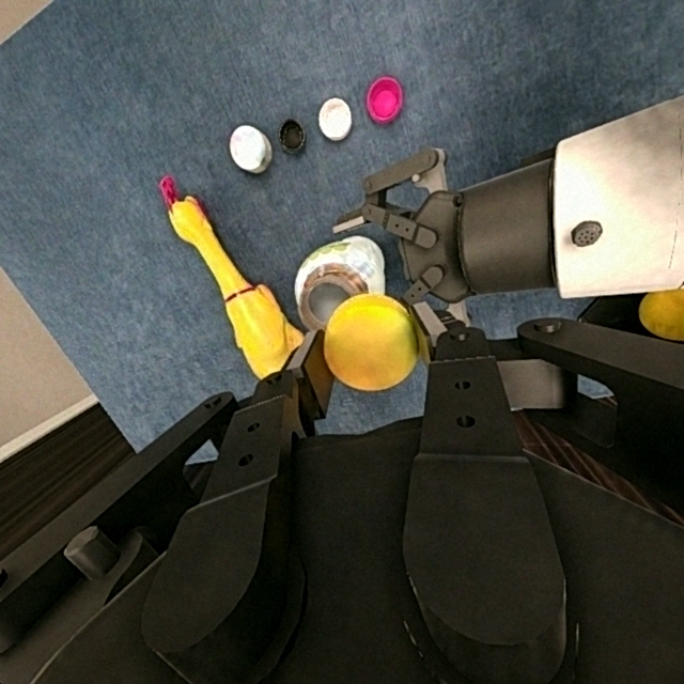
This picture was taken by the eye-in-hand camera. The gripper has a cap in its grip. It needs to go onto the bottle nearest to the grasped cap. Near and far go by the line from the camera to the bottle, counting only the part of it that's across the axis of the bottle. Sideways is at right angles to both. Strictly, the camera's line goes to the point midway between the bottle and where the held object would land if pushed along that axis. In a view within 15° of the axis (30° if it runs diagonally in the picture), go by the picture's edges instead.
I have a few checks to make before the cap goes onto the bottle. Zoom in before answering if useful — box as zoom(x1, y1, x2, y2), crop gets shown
zoom(230, 210, 460, 440)
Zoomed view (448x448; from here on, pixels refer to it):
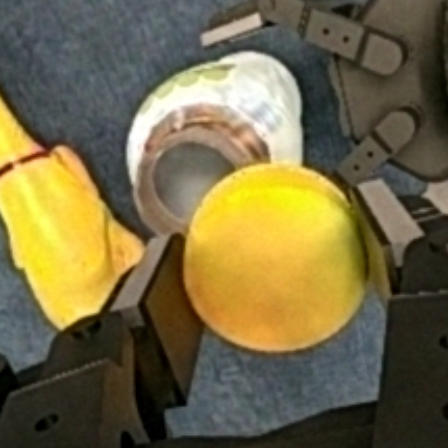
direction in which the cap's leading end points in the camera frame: [0.07, -0.40, 0.91]

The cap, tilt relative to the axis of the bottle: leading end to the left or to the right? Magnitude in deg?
left, 4°

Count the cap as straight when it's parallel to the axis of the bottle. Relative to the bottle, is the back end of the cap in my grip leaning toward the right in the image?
Yes
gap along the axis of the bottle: 26 mm

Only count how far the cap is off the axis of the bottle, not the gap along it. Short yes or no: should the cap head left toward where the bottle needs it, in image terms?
Yes

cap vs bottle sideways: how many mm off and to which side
25 mm, right
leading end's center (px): [273, 244]
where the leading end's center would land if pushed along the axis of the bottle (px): [278, 210]
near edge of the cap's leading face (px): [308, 169]
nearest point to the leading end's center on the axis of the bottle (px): [168, 225]
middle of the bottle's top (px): [190, 194]
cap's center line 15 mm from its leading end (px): [274, 272]
